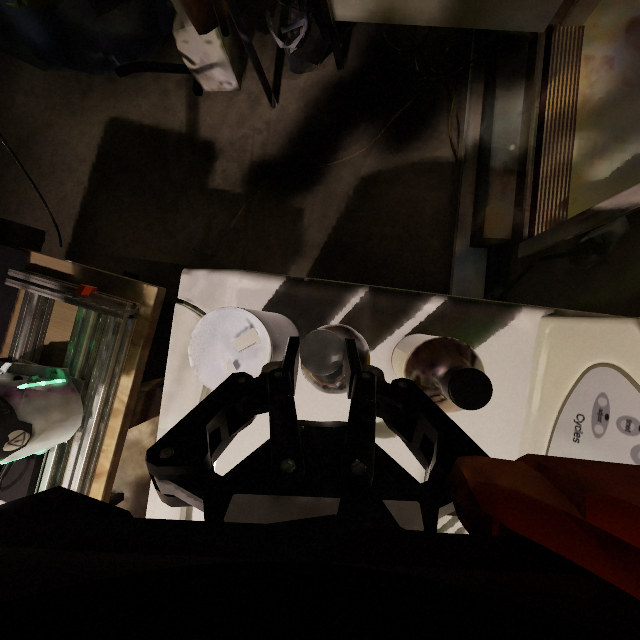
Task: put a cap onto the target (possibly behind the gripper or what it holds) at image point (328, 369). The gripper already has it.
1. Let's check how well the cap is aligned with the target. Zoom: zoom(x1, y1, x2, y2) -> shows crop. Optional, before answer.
zoom(270, 290, 380, 400)
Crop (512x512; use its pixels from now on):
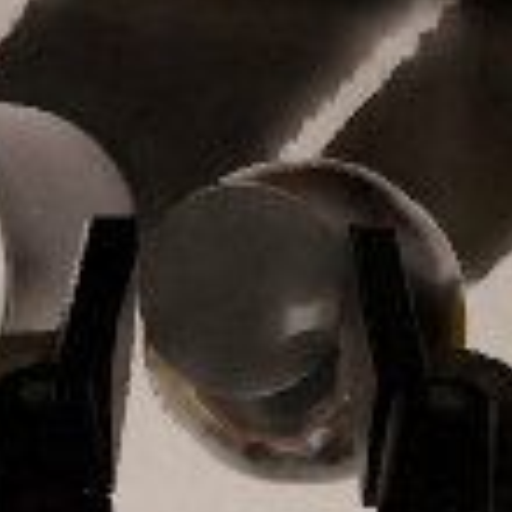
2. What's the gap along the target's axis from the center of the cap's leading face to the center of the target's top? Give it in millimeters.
Hard to tell when looking along the axis: probably 0 to 18 mm. A look from the side would settle it.
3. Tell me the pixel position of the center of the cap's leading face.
(240, 280)
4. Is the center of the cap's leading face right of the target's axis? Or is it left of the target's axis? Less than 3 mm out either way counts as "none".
left
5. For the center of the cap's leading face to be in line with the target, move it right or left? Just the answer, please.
right
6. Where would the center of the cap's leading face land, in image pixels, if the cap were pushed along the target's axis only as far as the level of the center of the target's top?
(245, 276)
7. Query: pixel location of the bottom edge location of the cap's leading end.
(240, 380)
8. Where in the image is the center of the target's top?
(270, 368)
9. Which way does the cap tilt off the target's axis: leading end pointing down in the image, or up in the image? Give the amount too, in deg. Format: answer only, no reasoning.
0°
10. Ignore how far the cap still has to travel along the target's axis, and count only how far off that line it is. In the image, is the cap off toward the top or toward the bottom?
Top
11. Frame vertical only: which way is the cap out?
Toward the top
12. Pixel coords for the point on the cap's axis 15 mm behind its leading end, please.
(243, 289)
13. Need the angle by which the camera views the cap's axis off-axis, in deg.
5
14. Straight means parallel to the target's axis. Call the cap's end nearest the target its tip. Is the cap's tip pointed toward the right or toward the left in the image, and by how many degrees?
Toward the left, 9°
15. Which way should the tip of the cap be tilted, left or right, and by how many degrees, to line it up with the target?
Right, 9 degrees
